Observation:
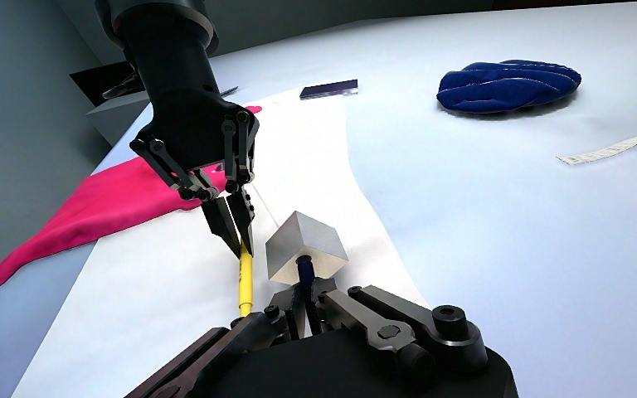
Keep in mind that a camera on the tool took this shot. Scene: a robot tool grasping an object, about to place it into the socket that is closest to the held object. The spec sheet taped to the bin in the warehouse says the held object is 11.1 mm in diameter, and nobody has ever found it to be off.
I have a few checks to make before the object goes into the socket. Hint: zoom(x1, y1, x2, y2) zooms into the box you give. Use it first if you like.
zoom(240, 240, 340, 340)
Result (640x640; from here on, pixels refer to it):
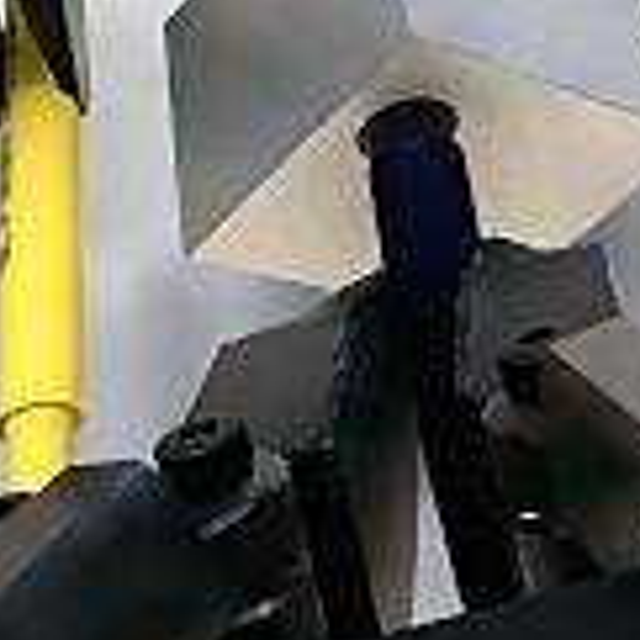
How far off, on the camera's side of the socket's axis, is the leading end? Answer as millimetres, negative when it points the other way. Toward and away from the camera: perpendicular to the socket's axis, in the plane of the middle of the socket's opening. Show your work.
Leading end at (414, 152), socket at (408, 131)
Gap along the axis ≈ 4.0 mm
Pushed straight in, it lands at (407, 123)
Its miss has a component of 7.8 px nearer to the camera
Scale that way ≈ 5.14 px/mm
Offset = 7.8 / 5.14 = 1.5 mm
Answer: 1.5
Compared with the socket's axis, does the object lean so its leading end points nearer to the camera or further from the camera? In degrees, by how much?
nearer, 20°
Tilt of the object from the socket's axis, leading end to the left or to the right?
right
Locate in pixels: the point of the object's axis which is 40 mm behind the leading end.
(487, 554)
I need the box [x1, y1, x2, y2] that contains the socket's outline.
[356, 97, 459, 163]
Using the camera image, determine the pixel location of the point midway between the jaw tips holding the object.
(446, 272)
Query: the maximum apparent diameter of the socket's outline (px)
105 px
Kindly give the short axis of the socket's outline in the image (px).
62 px
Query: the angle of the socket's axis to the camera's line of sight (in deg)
55°
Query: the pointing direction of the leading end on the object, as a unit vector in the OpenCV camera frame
[-0.21, -0.85, 0.49]
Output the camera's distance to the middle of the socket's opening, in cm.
16.7 cm
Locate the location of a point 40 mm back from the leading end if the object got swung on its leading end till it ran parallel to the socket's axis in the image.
(501, 518)
